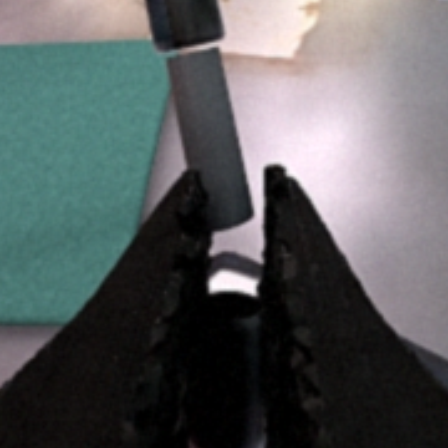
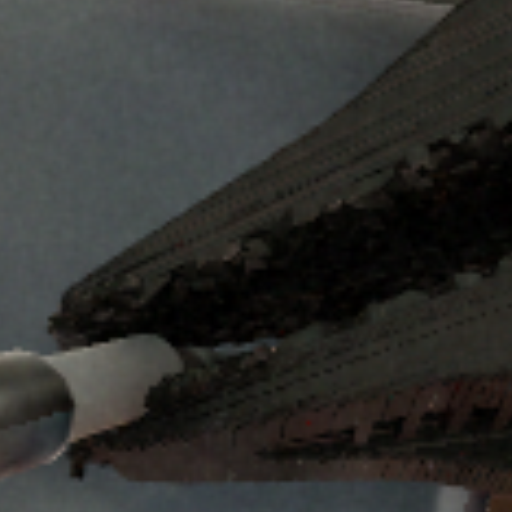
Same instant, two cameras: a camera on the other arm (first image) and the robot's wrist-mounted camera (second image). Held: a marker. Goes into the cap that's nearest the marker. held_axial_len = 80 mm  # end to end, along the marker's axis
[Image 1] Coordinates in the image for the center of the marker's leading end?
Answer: (226, 221)
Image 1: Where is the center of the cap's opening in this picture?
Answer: (230, 305)
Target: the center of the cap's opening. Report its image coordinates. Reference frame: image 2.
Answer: (174, 392)
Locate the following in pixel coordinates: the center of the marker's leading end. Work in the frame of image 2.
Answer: (146, 373)
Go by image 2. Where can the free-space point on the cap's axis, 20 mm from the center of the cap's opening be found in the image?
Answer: (69, 369)
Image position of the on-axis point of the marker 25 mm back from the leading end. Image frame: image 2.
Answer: (21, 409)
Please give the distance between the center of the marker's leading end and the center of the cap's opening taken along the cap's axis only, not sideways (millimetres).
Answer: 11.8 mm
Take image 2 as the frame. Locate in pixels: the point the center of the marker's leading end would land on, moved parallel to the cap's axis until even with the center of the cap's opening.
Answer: (205, 387)
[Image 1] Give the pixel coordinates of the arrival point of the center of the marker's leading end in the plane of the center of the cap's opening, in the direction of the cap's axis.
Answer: (222, 316)
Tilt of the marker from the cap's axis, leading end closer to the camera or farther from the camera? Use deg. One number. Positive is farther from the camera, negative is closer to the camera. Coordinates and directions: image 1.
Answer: -1.2
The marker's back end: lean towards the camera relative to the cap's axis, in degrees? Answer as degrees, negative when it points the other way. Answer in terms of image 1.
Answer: -1.2
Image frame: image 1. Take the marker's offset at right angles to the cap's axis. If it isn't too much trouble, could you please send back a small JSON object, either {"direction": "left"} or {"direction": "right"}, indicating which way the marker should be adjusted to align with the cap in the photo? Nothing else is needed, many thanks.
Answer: {"direction": "right"}
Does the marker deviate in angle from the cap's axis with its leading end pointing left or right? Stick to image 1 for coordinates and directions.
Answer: right
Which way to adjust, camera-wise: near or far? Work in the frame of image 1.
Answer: Far.
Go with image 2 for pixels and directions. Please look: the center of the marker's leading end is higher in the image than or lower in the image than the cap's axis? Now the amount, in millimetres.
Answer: higher, 1.2 mm
